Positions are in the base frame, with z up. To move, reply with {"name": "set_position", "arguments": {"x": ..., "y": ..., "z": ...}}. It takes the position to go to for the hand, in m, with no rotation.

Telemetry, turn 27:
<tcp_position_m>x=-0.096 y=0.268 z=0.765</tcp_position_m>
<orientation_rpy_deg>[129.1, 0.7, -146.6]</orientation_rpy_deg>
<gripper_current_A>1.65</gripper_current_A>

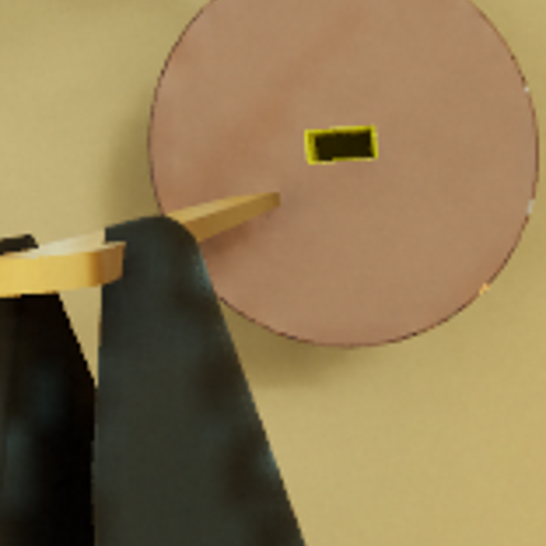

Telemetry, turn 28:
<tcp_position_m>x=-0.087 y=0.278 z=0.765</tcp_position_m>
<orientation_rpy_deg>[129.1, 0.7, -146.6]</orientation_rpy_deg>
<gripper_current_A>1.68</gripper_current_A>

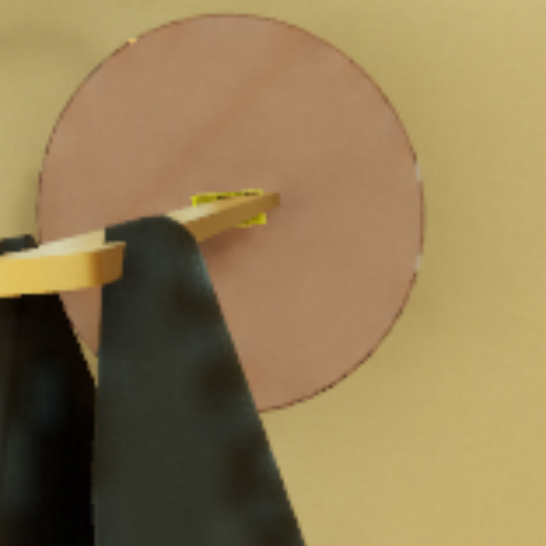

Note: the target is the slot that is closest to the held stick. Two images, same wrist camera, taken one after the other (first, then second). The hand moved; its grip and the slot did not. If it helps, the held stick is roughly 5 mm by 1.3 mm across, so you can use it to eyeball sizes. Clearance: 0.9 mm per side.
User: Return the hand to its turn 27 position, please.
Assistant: {"name": "set_position", "arguments": {"x": -0.096, "y": 0.268, "z": 0.765}}

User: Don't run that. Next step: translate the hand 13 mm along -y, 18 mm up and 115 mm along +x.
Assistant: {"name": "set_position", "arguments": {"x": 0.028, "y": 0.265, "z": 0.783}}
